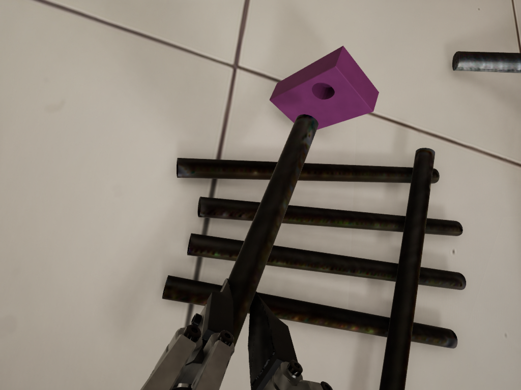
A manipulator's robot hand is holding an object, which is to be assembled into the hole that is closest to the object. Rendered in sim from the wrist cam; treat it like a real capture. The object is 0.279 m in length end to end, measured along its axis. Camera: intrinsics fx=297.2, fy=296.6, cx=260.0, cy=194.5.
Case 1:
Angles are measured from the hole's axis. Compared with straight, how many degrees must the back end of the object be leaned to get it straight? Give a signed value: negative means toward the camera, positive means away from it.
+5.2°

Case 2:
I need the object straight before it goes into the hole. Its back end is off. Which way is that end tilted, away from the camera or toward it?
Toward the camera.

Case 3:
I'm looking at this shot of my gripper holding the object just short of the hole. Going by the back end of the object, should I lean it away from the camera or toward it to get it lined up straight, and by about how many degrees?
Away from the camera, 5.2°

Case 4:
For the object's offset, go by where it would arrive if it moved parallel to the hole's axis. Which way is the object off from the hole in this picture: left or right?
left
